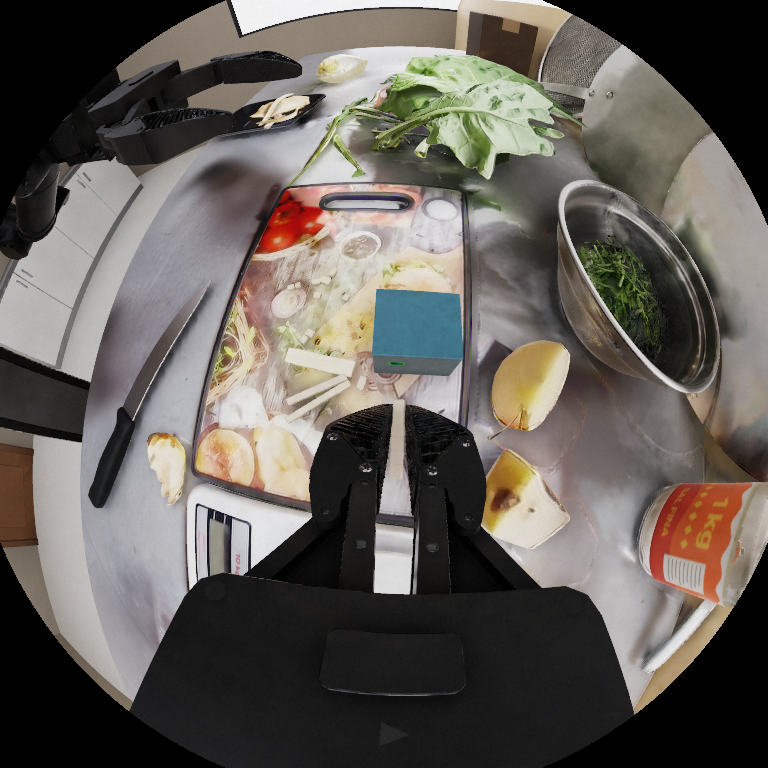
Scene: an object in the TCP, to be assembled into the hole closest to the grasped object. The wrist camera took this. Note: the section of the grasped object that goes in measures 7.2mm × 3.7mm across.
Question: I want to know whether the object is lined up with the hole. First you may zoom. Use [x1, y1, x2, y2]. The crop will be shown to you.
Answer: [340, 320, 460, 440]
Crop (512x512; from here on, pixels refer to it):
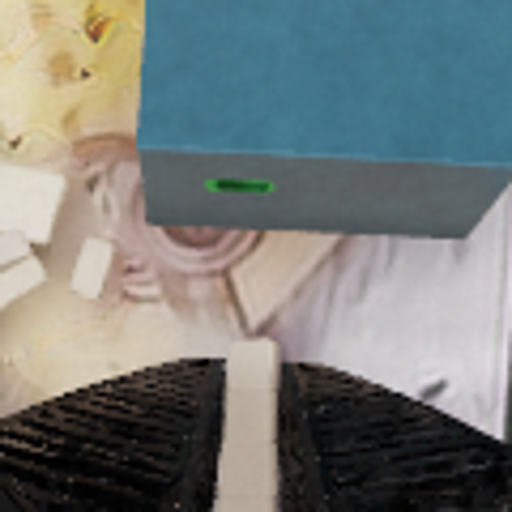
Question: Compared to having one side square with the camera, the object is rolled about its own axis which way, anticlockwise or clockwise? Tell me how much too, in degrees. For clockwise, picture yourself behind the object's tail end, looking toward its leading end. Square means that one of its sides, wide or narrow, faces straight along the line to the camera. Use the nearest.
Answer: Hard to tell from this view: somewhere between 7° anticlockwise and 46° anticlockwise. A closer look or another angle would help.
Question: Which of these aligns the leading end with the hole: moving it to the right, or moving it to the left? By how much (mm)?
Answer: 3 mm left
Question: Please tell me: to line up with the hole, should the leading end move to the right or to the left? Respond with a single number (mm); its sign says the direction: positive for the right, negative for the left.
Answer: -3
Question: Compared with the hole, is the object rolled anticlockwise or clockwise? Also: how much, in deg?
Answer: Can't tell exactly from this view: probably between 6° anticlockwise and 45° anticlockwise. A closer look or another angle would help.
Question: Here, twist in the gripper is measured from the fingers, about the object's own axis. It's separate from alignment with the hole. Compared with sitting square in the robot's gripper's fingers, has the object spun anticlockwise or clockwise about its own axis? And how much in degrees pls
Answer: Hard to tell from this view: somewhere between 1° clockwise and 37° anticlockwise. I'd look again from closer, or from another side.
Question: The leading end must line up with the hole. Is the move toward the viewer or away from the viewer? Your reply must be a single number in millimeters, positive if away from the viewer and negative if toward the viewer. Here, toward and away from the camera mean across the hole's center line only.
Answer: 0
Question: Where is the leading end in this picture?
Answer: [254, 341]
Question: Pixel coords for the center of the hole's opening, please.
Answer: [240, 185]
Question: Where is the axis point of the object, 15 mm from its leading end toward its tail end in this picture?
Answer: [249, 449]
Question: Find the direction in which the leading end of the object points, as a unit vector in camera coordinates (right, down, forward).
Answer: [0.06, -0.97, 0.25]
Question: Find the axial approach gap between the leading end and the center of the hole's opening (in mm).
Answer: 23
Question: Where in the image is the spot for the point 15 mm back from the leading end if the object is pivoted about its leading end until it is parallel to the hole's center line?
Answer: [250, 449]
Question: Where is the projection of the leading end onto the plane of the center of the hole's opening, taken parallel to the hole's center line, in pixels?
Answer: [260, 185]
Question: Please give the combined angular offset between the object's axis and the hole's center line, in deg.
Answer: 1
